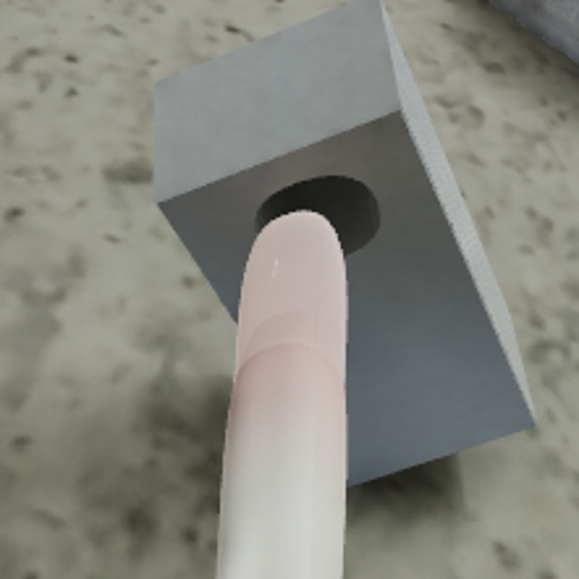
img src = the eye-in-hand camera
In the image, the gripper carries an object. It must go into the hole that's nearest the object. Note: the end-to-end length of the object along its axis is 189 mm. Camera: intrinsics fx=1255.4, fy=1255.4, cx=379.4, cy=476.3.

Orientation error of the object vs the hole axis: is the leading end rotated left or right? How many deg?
right, 5.3°
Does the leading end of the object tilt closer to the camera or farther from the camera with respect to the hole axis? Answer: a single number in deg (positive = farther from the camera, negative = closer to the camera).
4.7
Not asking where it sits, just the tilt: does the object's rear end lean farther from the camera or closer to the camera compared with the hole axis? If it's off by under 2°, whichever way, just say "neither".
closer
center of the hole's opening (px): (318, 221)
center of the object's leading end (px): (297, 227)
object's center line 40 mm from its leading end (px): (283, 469)
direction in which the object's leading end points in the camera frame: [-0.01, -0.72, 0.69]
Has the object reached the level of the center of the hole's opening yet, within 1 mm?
yes
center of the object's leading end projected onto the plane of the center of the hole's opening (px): (297, 224)
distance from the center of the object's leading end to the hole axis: 2 mm
